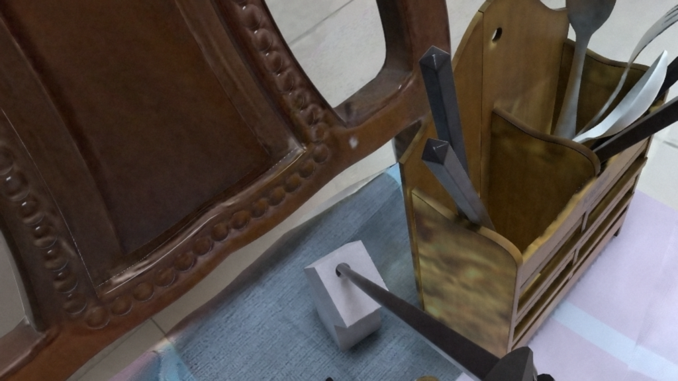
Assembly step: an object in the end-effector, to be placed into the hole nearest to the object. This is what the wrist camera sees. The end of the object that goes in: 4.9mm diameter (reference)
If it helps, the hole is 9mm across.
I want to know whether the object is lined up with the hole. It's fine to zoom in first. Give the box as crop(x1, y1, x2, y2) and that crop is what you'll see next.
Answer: crop(300, 210, 400, 310)
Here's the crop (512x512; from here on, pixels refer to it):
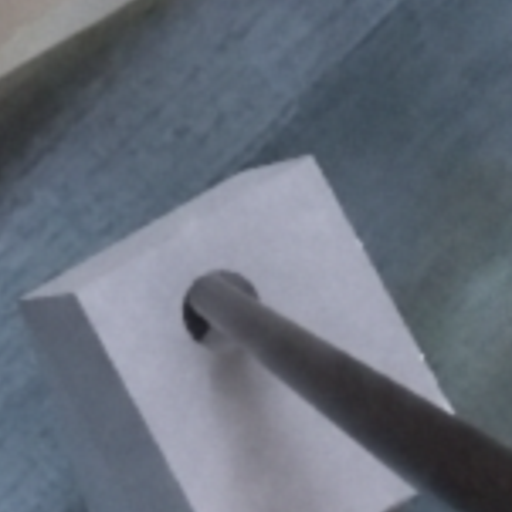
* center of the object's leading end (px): (207, 294)
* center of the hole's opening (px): (222, 310)
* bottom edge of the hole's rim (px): (226, 351)
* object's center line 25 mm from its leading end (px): (249, 323)
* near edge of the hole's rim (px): (182, 314)
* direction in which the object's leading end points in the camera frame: [-0.17, 0.01, 0.98]
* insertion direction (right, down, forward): [-0.26, 0.15, 0.95]
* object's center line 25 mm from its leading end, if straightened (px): (270, 287)
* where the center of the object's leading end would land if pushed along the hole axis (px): (205, 294)
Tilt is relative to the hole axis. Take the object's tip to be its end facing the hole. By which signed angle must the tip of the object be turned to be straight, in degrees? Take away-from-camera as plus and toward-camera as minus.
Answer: -6°
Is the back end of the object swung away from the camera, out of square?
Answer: No
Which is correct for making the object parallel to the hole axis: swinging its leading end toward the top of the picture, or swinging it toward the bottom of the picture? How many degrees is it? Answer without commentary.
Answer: 8° down
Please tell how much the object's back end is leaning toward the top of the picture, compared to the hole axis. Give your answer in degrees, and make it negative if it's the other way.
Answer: -8
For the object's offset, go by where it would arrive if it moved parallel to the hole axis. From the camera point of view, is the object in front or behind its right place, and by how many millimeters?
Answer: In front, 2 mm
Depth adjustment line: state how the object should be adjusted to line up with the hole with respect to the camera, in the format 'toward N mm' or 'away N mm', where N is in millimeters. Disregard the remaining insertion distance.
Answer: away 2 mm
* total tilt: 10°
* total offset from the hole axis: 3 mm
